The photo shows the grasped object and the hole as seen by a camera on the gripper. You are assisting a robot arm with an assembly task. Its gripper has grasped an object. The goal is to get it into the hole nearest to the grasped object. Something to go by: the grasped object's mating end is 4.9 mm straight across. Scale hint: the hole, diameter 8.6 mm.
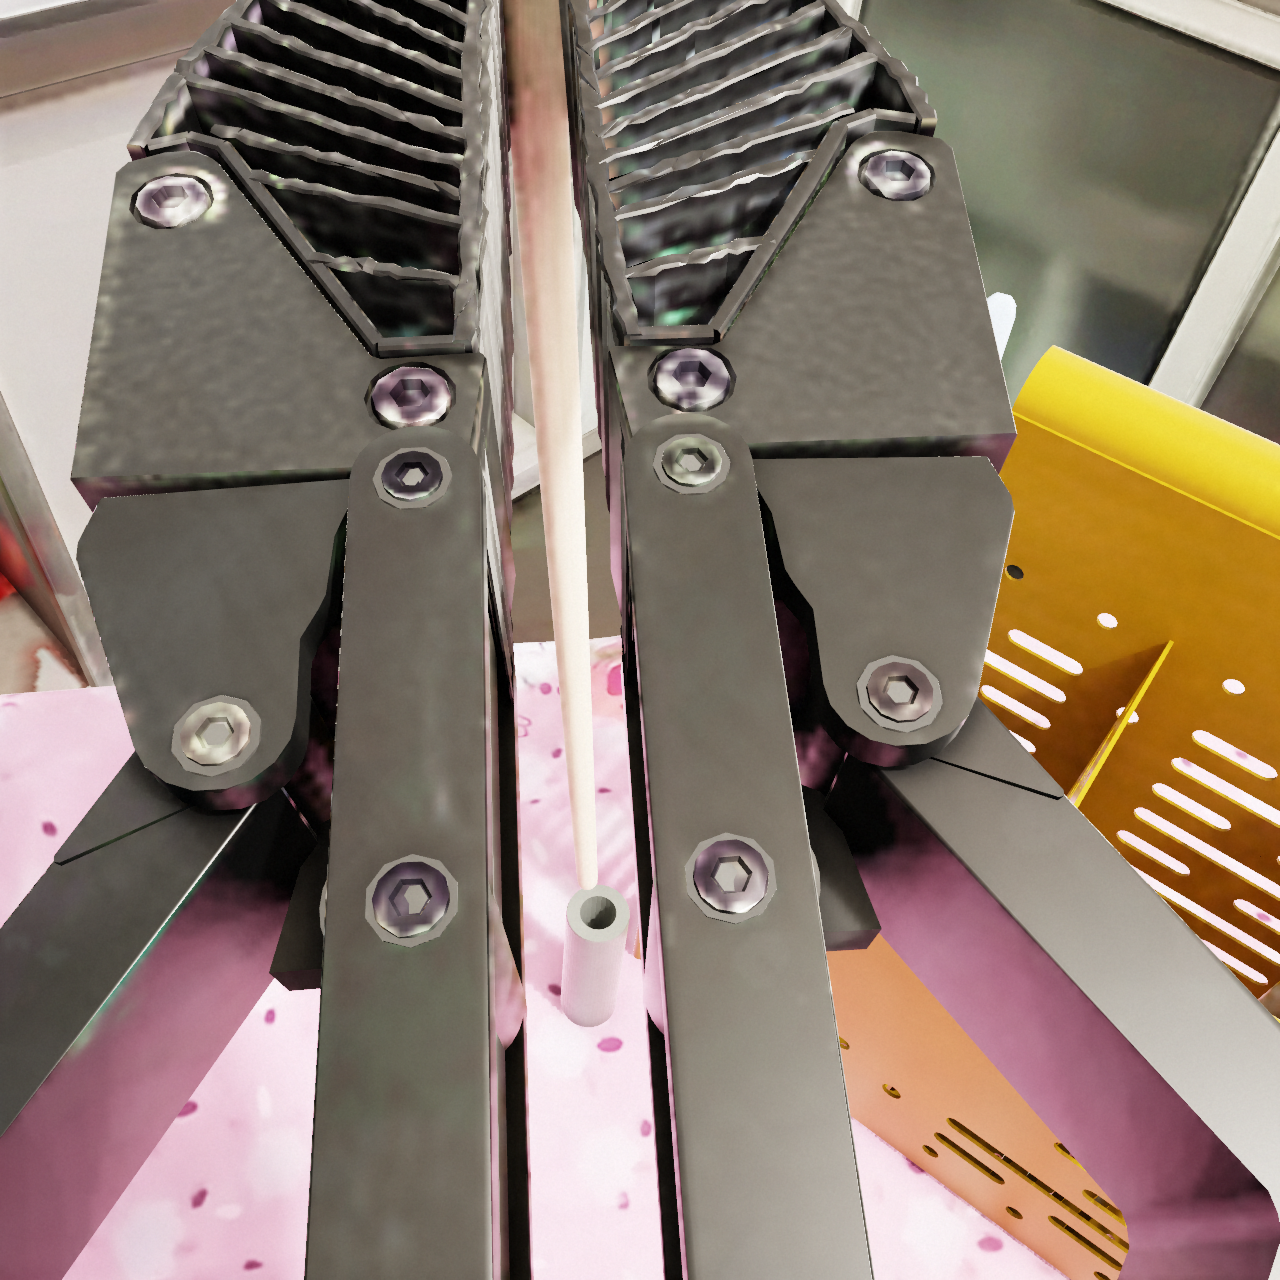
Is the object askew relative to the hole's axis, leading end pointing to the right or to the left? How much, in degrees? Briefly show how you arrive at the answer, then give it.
Leading end at [587, 883]
50 mm back along its center line: [579, 753]
If it were straight, that would be at [599, 754]
The difference has a component of 20.3 px to the left
At about 5.27 px/mm, that's 20.3 / 5.27 = 3.9 mm
Its back end leans asin(3.9 / 50) = 4° that way, so its leading end points to the right
Answer: right, 4 deg
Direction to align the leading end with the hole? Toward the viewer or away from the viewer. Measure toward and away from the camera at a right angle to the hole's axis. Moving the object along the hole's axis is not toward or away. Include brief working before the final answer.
Leading end at [587, 883], hole at [598, 912]
Gap along the axis ≈ 18.9 mm
Pushed straight in, it lands at [584, 922]
Its miss has a component of 10.9 px toward the viewer
Scale that way ≈ 3.88 px/mm
Offset = 10.9 / 3.88 = 2.8 mm
Answer: away
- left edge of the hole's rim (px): [579, 910]
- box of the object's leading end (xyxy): [577, 874, 597, 892]
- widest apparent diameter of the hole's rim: 37 px
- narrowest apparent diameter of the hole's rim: 33 px
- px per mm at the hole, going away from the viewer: 3.9
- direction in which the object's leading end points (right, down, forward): [0.00, 0.65, 0.76]
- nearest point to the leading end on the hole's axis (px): [602, 873]
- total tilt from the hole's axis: 4 deg
